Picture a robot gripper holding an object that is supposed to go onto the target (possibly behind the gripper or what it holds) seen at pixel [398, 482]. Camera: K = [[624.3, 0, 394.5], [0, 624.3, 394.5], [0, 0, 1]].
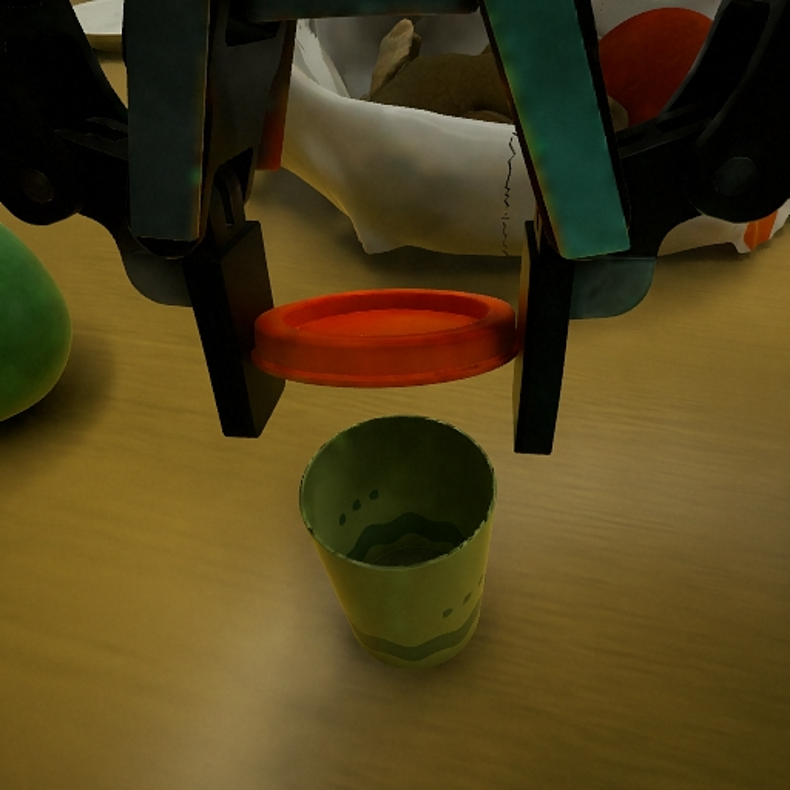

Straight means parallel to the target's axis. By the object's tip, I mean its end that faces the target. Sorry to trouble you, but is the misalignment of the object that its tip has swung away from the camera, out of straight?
No
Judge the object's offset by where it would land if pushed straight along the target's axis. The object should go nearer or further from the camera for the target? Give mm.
Nearer, 5 mm.
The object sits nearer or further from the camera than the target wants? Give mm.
Further, 5 mm.
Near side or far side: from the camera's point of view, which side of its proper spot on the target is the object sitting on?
Far side
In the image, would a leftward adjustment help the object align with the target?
No
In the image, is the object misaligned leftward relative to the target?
Yes
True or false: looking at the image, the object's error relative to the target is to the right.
False
